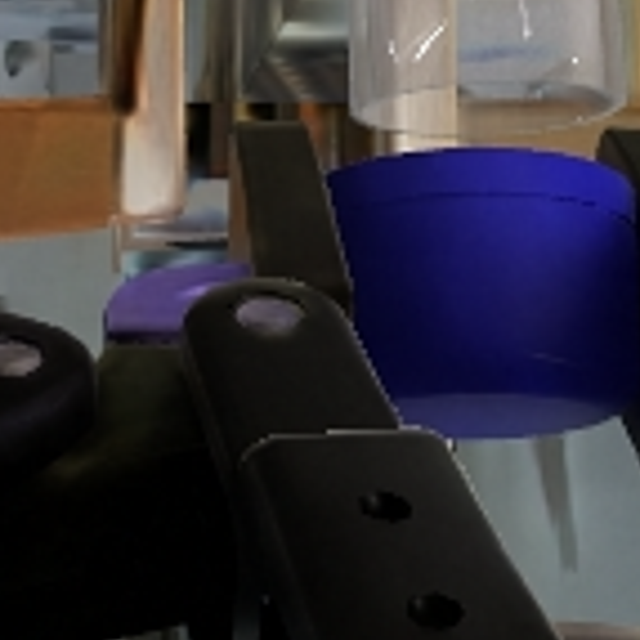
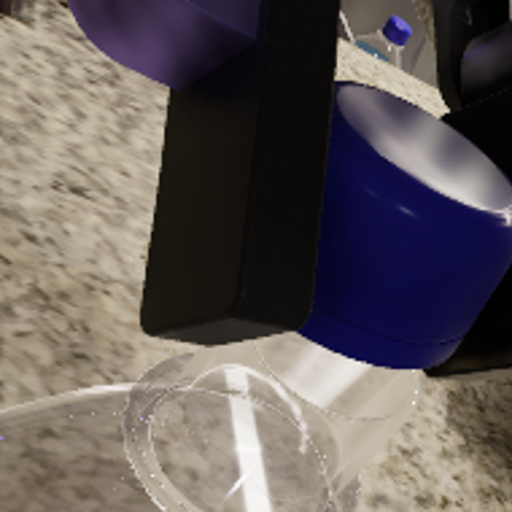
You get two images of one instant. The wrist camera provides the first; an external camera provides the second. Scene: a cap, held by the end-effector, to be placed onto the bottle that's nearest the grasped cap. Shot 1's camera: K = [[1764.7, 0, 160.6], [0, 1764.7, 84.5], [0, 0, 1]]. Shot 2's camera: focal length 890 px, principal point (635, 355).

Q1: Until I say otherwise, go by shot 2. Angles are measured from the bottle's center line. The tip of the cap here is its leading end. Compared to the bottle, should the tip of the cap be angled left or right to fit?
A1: Left.

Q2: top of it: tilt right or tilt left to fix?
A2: right

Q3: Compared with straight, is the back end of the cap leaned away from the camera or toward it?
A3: Away from the camera

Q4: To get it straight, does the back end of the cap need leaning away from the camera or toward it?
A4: Toward the camera
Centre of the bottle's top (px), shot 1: (486, 109)
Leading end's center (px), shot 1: (463, 198)
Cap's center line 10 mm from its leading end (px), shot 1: (468, 306)
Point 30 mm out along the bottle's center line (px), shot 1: (506, 437)
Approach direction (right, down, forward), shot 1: [-0.01, -0.97, 0.23]
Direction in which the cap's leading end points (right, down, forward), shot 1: [0.02, -0.93, 0.36]
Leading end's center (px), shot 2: (345, 283)
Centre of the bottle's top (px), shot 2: (334, 348)
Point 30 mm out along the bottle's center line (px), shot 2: (477, 177)
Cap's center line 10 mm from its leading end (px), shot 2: (385, 217)
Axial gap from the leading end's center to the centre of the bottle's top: 9 mm
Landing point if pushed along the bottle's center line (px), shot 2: (307, 330)
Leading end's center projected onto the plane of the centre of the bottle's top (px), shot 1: (457, 104)

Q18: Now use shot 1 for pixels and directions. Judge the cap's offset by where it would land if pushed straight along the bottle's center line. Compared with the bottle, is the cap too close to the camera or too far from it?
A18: Too close

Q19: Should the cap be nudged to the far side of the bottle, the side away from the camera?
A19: Yes
